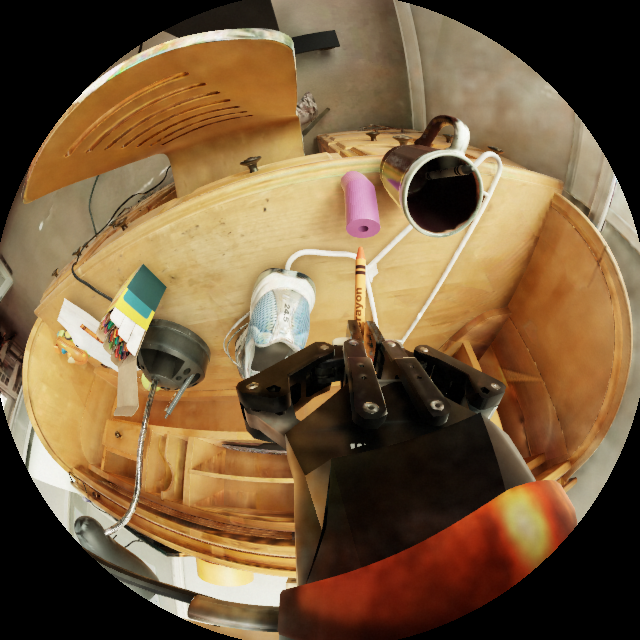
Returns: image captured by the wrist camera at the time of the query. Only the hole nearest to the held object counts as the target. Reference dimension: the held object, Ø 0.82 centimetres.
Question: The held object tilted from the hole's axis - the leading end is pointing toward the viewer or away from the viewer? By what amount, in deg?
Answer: Toward, 11°
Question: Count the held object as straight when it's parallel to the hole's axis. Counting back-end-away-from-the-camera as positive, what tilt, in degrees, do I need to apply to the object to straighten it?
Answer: -11 degrees
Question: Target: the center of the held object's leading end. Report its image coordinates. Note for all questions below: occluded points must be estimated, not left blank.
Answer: x=360, y=246
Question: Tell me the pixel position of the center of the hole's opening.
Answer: x=363, y=228
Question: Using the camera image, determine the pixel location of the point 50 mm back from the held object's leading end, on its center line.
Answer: x=359, y=308
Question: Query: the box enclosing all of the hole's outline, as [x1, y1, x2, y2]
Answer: [357, 225, 368, 231]
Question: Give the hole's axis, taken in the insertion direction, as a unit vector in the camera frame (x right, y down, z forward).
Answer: [0.02, -0.98, 0.22]
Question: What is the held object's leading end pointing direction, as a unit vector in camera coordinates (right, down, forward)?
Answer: [0.04, -1.00, 0.02]
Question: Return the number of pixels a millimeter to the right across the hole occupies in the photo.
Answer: 1.2
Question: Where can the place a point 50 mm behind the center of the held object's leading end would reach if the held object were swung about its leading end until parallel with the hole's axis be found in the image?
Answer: x=363, y=306
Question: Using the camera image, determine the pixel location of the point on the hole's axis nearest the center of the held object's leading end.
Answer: x=364, y=246
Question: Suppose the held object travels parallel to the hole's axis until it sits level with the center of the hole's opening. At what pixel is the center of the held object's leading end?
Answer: x=359, y=229
